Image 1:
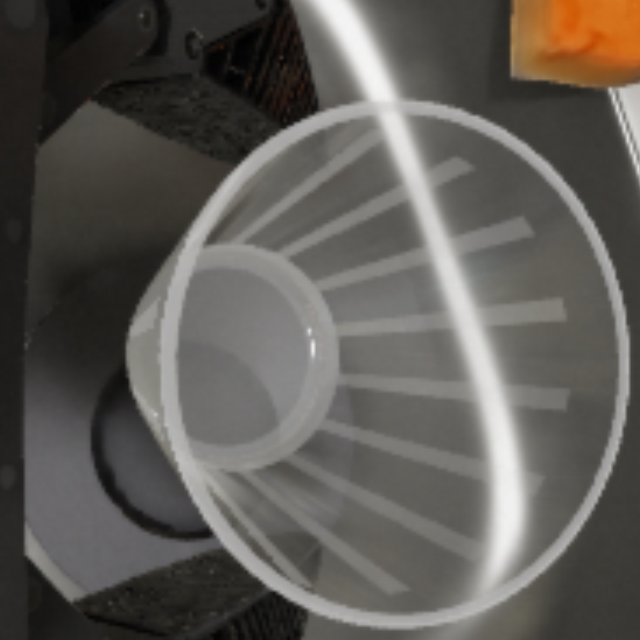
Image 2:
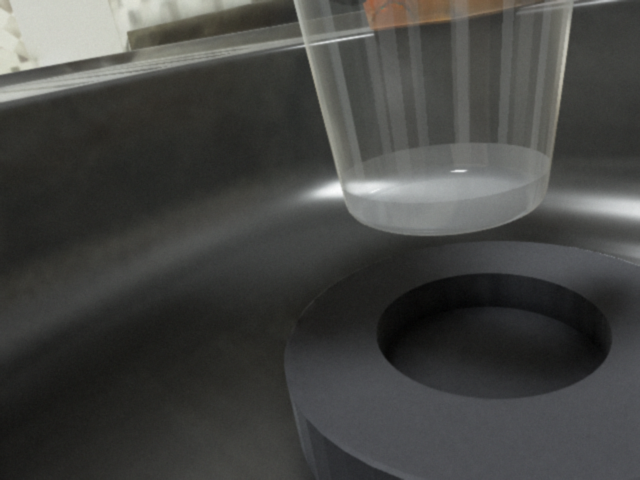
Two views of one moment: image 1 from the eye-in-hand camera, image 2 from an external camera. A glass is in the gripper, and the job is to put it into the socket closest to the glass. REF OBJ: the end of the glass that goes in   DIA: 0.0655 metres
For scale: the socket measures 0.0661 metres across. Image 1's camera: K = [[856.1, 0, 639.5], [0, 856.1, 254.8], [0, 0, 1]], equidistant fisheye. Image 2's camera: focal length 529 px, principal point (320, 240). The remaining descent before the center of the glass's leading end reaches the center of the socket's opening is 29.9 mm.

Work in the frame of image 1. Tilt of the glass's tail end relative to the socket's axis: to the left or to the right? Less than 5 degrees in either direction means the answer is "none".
none
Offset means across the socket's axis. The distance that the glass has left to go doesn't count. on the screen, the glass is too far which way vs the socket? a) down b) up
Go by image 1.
b
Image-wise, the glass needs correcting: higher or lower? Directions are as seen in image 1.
Lower
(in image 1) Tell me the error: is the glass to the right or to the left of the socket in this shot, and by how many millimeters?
To the right, 6.0 millimeters
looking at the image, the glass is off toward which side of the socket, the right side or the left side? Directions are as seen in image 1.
the right side
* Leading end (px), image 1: (226, 356)
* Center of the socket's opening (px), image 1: (187, 441)
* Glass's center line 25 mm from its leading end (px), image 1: (249, 358)
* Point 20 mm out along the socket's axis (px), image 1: (200, 448)
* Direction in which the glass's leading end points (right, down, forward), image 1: [-0.68, 0.09, 0.73]
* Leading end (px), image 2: (442, 202)
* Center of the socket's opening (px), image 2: (486, 324)
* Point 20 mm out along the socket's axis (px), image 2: (483, 264)
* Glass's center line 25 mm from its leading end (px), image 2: (437, 127)
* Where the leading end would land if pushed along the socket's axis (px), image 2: (449, 282)
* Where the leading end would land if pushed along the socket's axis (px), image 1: (205, 355)
